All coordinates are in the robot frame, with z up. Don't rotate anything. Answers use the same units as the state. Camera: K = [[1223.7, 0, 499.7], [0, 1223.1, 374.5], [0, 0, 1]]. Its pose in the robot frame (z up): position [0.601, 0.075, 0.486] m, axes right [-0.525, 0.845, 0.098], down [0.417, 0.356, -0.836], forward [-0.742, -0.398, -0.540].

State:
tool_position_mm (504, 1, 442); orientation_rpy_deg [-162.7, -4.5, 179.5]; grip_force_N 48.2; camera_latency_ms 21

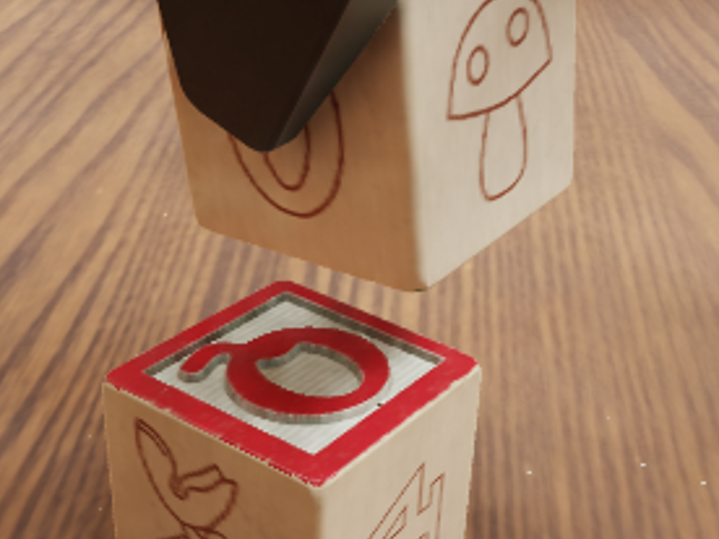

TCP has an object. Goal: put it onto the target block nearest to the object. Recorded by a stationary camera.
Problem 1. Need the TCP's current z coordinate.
442

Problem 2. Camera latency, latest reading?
21 ms

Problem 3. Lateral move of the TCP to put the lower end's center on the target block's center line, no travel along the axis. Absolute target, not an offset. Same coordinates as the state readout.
(516, -1, 442)
